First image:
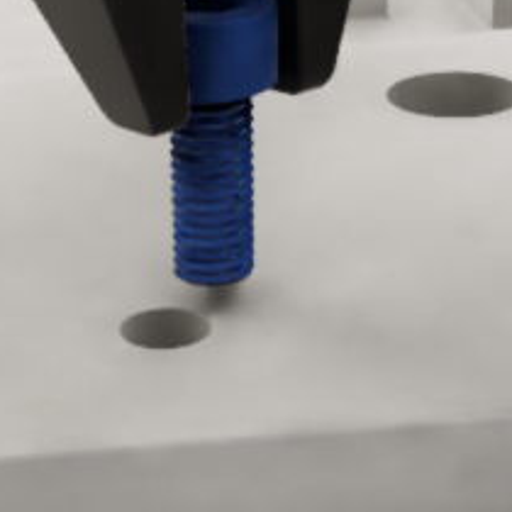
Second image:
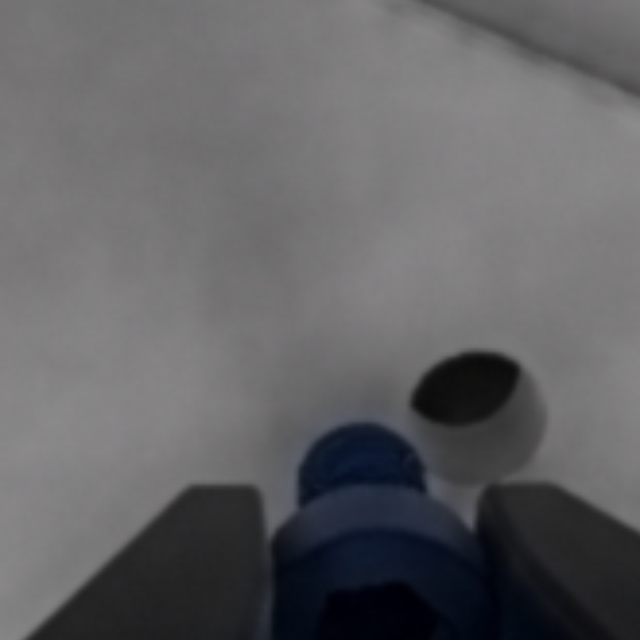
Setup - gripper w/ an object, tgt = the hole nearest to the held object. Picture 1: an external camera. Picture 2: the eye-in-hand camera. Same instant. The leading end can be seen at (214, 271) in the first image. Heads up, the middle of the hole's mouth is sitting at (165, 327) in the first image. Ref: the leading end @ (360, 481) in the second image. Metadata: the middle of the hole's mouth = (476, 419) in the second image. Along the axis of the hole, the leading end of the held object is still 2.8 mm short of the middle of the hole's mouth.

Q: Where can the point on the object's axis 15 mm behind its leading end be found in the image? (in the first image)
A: (210, 132)
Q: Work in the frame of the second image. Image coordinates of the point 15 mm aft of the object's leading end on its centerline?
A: (370, 560)
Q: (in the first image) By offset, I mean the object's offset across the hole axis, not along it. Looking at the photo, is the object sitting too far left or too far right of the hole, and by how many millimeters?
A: Too far right, 5 mm
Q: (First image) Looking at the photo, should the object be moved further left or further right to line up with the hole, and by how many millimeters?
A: Further left, 5 mm
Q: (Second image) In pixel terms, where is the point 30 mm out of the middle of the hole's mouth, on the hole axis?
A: (532, 579)
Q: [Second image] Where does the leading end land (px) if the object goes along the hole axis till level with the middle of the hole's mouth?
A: (358, 468)
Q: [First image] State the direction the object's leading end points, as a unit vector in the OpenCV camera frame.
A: [0.07, 0.88, 0.46]
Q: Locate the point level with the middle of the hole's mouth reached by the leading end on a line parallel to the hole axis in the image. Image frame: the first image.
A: (214, 296)
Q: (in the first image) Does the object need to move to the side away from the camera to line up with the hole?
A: No
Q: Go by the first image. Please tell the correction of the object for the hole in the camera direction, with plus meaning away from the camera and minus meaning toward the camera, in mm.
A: -7 mm
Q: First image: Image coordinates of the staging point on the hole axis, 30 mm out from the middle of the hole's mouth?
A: (155, 36)
